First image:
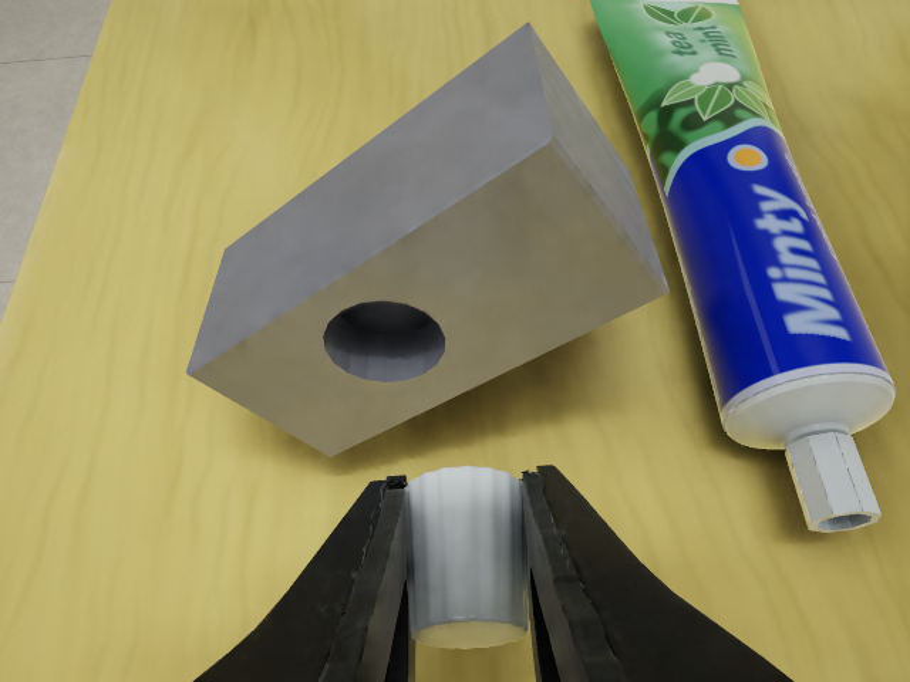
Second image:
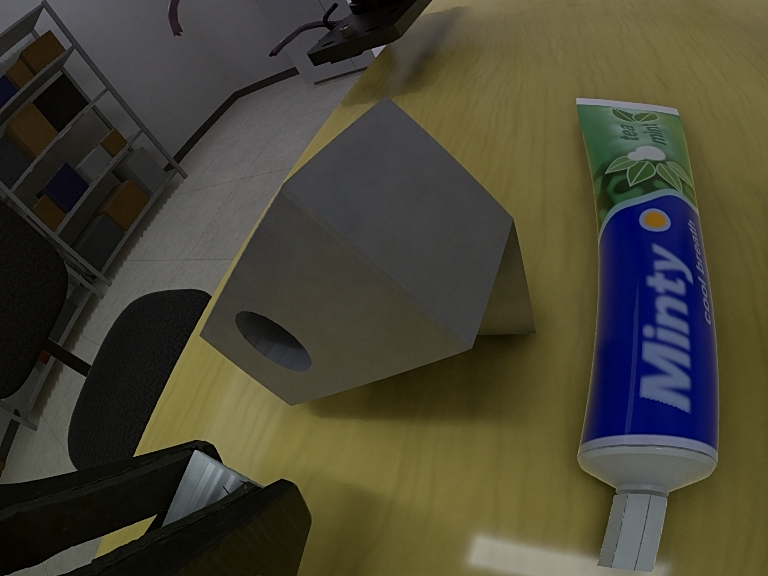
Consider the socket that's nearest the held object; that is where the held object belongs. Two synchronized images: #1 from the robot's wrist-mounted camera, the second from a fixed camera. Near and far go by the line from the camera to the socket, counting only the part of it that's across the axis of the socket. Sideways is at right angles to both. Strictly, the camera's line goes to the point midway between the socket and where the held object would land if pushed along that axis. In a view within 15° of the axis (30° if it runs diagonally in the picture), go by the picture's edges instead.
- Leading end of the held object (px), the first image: x=463, y=491
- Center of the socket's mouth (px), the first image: x=384, y=344
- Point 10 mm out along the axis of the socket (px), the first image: x=381, y=390
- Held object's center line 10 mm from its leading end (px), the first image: x=466, y=561
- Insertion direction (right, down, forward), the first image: [-0.02, -0.74, 0.67]
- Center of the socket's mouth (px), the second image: x=272, y=343
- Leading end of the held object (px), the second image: x=238, y=472
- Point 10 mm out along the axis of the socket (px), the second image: x=248, y=377
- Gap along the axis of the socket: 29 mm
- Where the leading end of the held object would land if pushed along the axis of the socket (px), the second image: x=313, y=351
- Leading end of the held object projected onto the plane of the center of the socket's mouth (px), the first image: x=458, y=339
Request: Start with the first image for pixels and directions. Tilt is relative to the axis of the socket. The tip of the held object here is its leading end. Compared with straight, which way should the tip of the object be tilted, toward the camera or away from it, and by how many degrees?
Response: Away from the camera, 5°
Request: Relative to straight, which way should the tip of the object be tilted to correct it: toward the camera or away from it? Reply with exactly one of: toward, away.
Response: away
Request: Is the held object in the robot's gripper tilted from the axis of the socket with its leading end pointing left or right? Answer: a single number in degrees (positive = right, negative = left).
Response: -1
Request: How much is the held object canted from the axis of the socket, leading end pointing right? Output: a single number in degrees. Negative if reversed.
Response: -1
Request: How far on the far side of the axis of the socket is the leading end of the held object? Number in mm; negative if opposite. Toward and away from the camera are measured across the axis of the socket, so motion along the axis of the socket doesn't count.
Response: -2
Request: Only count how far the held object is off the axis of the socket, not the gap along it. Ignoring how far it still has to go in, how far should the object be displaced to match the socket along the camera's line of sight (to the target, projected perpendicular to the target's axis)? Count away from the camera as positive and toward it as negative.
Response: +2 mm
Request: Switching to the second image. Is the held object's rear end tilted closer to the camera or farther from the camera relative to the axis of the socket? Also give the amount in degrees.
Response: 3° farther
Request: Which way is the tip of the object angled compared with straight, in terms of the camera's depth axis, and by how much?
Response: Toward the camera, 3°
